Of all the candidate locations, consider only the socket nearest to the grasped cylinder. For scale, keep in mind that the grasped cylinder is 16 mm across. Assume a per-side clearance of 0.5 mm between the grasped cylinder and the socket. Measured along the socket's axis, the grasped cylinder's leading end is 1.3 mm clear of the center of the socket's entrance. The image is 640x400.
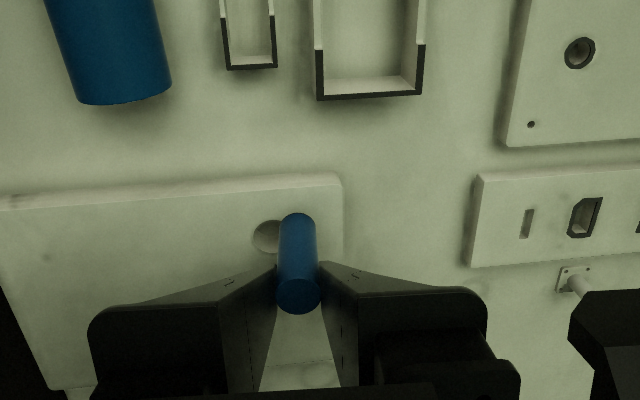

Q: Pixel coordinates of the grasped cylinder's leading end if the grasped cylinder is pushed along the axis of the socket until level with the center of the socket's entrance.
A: [297, 226]
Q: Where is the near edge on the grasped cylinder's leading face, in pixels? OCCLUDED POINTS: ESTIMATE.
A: [296, 212]
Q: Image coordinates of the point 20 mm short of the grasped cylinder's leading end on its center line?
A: [297, 252]
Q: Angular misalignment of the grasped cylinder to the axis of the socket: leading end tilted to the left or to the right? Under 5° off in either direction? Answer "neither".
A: neither
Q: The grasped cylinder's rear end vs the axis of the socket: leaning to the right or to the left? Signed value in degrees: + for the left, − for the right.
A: +4
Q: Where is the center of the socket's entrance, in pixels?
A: [273, 236]
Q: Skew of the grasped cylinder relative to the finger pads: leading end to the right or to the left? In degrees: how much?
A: left, 1°
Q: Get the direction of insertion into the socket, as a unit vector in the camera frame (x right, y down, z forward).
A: [-0.12, -0.49, 0.86]
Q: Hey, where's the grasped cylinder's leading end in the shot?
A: [297, 228]
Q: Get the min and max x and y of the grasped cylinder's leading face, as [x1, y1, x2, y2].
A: [279, 212, 315, 244]
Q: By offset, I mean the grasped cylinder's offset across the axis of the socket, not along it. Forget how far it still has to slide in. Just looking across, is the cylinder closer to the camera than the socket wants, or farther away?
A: closer
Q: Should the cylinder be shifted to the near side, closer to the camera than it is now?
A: No
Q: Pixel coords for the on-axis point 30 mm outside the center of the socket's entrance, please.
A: [275, 280]
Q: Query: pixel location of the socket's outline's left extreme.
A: [253, 238]
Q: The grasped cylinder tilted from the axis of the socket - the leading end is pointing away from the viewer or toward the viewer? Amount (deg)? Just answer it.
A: away, 5°
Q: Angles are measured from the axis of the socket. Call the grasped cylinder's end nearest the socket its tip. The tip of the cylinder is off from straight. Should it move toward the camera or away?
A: toward
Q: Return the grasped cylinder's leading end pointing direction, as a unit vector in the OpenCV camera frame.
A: [-0.05, -0.42, 0.91]
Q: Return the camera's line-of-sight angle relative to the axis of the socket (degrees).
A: 34°
